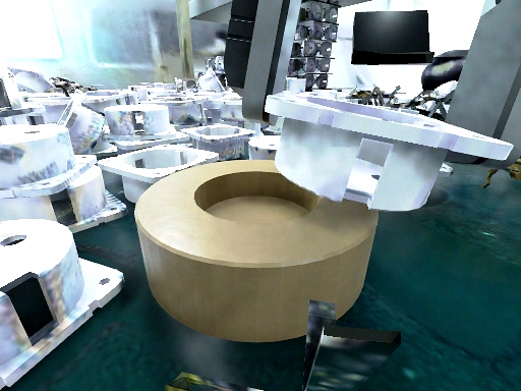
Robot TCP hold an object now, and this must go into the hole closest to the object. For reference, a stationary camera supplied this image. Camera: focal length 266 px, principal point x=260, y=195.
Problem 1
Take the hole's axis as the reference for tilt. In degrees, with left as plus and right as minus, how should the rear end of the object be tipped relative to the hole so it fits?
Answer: +9°

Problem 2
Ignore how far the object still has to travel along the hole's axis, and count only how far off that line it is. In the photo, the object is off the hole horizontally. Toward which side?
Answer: The right side

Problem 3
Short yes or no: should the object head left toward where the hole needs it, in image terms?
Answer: Yes

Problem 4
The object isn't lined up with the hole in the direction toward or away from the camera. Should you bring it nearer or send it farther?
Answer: Farther

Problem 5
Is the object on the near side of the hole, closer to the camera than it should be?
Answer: Yes

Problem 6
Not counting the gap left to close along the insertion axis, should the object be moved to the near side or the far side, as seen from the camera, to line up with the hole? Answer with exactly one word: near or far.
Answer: far
